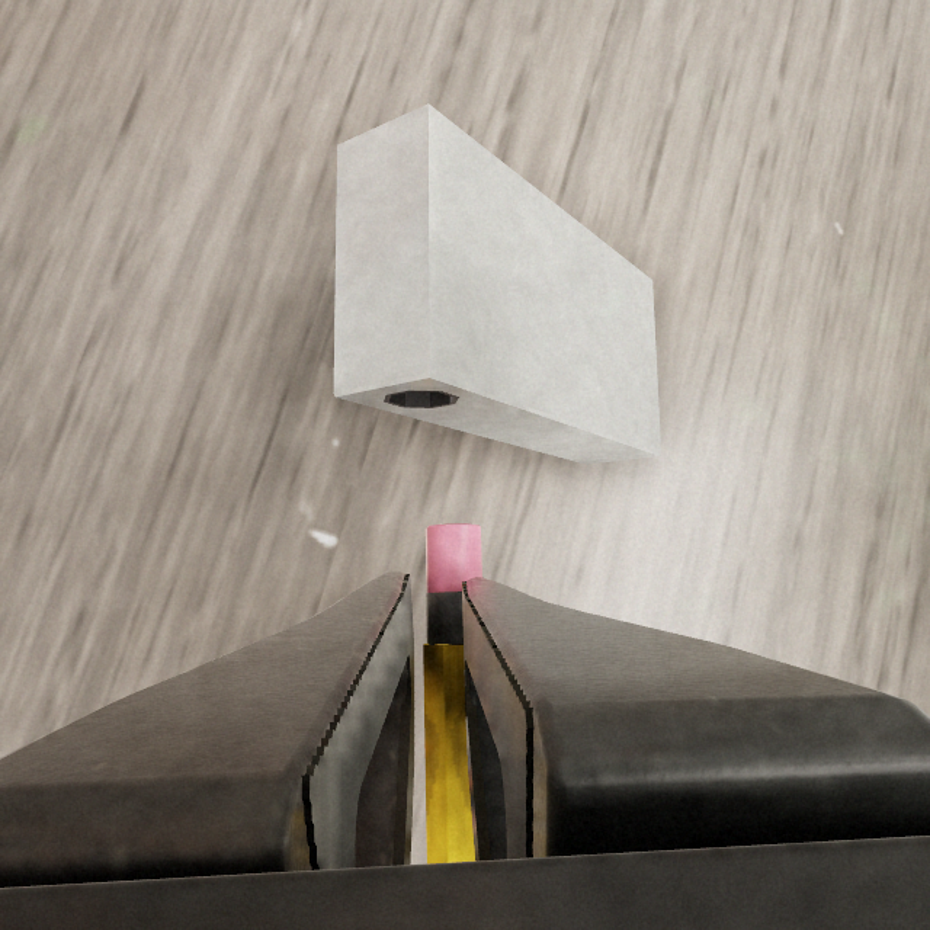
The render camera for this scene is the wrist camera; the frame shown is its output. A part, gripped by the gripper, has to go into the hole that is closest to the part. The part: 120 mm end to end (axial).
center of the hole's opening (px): [421, 399]
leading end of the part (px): [452, 525]
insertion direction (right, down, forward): [-0.01, -0.99, 0.16]
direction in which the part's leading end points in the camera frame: [-0.03, -0.98, 0.17]
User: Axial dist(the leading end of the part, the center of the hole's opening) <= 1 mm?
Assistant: no
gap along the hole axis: 16.3 mm
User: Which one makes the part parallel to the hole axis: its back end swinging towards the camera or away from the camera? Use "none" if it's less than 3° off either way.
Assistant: none
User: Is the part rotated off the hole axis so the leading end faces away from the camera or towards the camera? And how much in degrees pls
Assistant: 0.8° away
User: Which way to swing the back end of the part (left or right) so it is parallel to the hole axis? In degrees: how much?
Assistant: 0.8° left
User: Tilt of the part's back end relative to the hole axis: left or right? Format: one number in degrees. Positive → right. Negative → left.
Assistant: +0.8
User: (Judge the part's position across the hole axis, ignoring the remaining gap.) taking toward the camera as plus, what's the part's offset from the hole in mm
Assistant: -7.9 mm
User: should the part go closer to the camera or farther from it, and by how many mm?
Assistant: closer to the camera, 7.9 mm
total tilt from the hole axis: 1.2°
